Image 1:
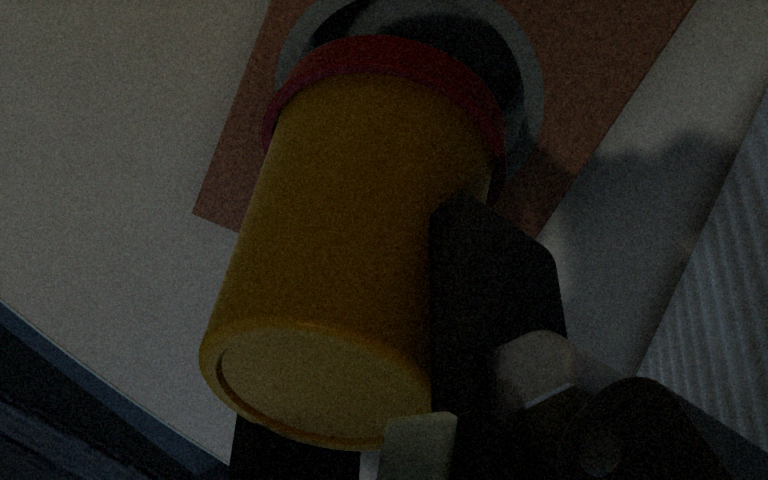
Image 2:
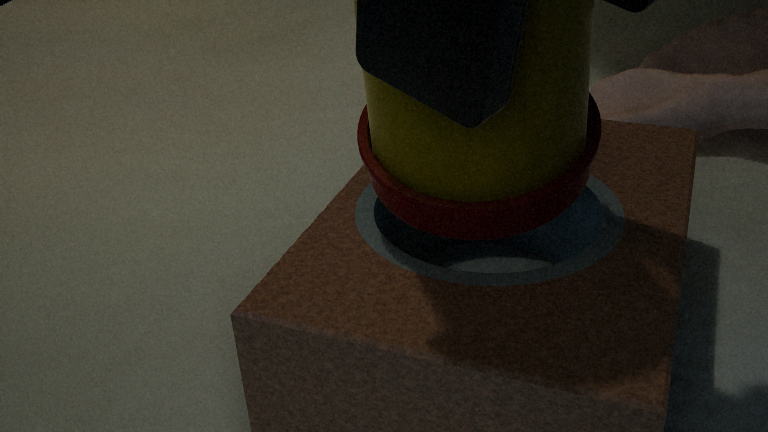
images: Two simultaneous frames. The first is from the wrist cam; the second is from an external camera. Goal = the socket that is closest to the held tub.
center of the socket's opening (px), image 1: (407, 104)
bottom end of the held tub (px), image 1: (391, 125)
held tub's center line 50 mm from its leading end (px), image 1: (328, 354)
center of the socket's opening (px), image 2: (487, 207)
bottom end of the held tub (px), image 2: (478, 159)
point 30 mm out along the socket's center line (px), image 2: (491, 61)
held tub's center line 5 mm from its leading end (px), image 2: (477, 139)
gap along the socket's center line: 10 mm
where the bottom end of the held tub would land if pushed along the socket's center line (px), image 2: (476, 206)
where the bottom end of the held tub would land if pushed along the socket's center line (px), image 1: (397, 100)
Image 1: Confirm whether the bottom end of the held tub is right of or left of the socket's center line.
left
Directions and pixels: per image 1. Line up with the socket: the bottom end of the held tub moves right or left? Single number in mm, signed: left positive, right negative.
-2
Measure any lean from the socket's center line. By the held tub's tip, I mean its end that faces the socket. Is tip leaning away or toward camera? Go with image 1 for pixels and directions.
toward
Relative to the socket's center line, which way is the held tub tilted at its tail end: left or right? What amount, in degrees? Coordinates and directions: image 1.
left, 2°
